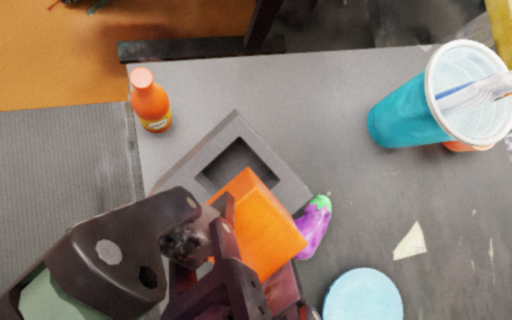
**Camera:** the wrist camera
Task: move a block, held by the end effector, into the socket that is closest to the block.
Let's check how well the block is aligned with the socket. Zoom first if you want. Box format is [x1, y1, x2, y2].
[140, 90, 370, 320]
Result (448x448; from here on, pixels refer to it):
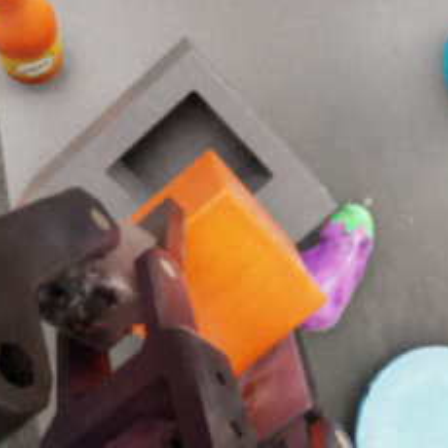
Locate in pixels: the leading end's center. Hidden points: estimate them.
(203, 237)
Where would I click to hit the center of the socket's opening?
(191, 173)
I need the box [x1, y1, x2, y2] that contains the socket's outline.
[103, 88, 275, 251]
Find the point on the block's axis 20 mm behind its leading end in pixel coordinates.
(209, 261)
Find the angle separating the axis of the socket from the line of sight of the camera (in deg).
19
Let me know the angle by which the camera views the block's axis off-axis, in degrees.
23
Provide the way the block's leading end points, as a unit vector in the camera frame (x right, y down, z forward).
[-0.12, -0.22, 0.97]
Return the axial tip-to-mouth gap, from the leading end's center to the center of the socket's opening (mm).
26
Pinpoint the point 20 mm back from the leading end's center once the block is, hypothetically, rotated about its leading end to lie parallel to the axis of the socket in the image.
(208, 264)
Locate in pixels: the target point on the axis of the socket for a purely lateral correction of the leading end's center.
(195, 197)
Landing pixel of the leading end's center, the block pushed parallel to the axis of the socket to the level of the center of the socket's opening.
(198, 209)
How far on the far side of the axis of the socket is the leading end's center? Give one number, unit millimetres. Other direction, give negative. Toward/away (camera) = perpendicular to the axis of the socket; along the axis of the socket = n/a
15
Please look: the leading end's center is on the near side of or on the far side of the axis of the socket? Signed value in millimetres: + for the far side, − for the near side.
15
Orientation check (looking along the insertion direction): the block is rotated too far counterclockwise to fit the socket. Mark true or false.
False
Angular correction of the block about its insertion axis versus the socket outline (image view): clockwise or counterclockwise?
counterclockwise
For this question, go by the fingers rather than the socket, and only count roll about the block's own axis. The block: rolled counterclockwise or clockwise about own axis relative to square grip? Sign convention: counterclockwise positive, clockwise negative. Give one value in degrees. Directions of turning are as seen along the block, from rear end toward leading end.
-1
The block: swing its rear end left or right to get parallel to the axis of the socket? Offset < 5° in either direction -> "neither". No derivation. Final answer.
neither
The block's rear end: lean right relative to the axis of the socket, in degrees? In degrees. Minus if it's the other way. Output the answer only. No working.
1
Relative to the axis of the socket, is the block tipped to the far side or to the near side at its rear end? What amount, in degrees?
3° to the near side
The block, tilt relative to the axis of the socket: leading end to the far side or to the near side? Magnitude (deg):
3° to the far side
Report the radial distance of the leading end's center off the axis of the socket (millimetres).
15
